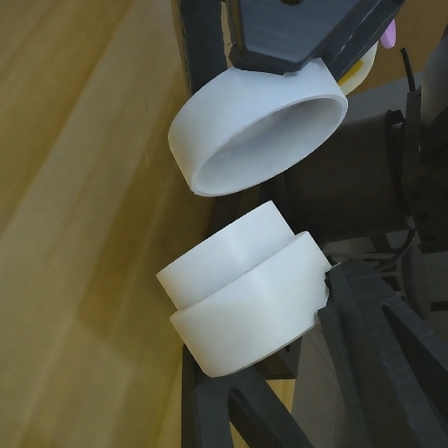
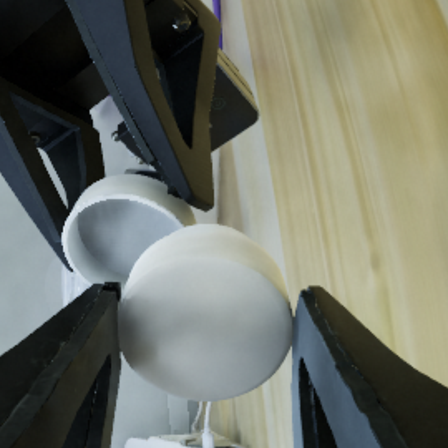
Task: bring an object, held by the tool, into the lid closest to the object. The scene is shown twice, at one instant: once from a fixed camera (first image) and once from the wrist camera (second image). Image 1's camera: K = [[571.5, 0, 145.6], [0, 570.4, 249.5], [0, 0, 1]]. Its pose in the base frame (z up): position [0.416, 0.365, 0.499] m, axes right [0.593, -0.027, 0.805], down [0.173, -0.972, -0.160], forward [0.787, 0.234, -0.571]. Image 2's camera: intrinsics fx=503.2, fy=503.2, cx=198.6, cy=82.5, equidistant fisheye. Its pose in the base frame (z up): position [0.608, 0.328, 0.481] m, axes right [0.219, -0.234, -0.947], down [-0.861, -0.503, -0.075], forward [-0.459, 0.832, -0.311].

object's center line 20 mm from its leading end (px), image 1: (265, 318)
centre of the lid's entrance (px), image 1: (268, 150)
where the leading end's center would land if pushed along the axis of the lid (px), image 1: (196, 206)
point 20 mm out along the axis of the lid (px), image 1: (318, 239)
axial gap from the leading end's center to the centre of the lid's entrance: 8.1 mm
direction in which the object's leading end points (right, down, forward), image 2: [0.05, -0.06, 1.00]
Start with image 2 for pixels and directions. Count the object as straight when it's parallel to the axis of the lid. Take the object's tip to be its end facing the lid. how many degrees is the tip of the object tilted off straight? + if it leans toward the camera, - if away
-14°
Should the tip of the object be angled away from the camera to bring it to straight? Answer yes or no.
no
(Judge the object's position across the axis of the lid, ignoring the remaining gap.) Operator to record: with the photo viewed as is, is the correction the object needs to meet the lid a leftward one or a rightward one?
Leftward
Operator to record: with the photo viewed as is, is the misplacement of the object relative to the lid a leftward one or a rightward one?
Rightward
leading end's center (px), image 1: (213, 238)
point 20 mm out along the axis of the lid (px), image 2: (109, 306)
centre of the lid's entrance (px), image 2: (127, 252)
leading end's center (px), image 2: (207, 281)
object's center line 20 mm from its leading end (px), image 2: (204, 326)
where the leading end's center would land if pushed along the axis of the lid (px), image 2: (209, 260)
